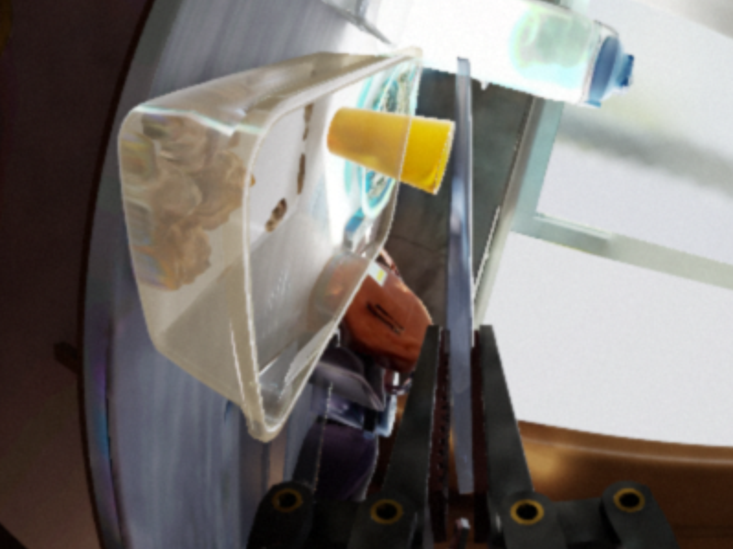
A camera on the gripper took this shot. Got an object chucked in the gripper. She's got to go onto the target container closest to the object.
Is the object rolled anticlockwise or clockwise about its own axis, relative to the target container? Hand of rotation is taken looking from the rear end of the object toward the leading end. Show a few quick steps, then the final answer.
Across its leading end, its midline runs from (453, 458) to (457, 149)
Matched to the target container, that would run from (450, 425) to (457, 181)
So it's rolled about 14° anticlockwise
Answer: anticlockwise

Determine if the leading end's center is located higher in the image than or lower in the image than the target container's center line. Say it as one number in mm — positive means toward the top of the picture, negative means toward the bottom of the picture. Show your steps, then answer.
Leading end at (454, 258), target container at (354, 208)
Gap along the axis ≈ 68.3 mm
Pushed straight on, it lands at (349, 228)
Its miss has a component of 21.2 px toward the bottom of the picture
Scale that way ≈ 1.61 px/mm
Offset = 21.2 / 1.61 = 13.2 mm
Answer: -13.2

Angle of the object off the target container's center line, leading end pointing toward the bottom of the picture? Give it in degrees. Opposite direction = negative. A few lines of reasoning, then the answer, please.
Leading end at (454, 258)
10 mm back along its center line: (471, 258)
If it were straight, that would be at (470, 262)
The difference has a component of 4.4 px toward the top of the picture
At about 1.64 px/mm, that's 4.4 / 1.64 = 2.7 mm
Its rear end leans asin(2.7 / 10) = 16° that way, so its leading end points toward the bottom of the picture
Answer: 16

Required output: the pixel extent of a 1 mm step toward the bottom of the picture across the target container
1.6

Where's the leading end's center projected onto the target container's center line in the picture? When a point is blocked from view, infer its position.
(460, 237)
